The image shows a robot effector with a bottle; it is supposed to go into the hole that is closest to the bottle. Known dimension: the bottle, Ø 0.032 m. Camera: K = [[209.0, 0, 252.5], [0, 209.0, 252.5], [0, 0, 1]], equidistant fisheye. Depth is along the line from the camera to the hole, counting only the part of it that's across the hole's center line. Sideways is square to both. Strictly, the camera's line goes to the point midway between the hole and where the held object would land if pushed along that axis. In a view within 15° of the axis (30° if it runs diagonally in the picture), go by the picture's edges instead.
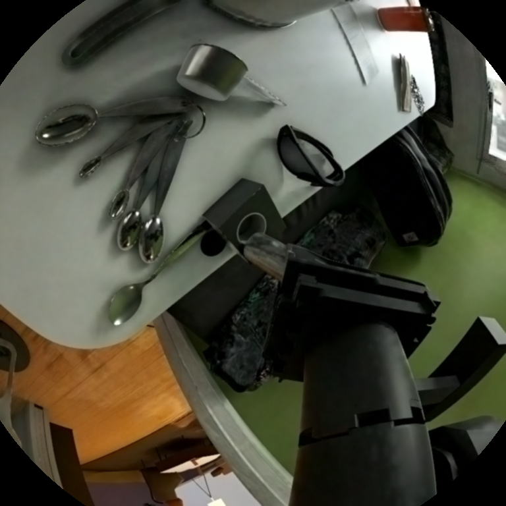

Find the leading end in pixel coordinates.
(255, 246)
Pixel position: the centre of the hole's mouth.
(252, 229)
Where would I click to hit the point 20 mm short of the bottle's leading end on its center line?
(269, 254)
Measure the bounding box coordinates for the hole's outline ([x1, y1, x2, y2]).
[238, 214, 265, 244]
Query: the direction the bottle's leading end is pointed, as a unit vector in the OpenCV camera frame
[-0.66, -0.42, 0.63]
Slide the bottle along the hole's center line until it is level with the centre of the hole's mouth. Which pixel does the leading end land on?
(254, 245)
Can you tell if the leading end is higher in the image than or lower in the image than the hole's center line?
Lower
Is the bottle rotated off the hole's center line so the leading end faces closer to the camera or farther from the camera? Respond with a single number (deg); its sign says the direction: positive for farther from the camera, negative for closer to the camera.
-5
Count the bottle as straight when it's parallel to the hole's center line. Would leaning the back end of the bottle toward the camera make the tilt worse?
No
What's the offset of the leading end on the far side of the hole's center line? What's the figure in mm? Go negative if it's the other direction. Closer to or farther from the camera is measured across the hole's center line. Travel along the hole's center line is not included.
14.9
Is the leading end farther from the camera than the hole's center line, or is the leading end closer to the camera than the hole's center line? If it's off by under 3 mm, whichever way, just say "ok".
Farther
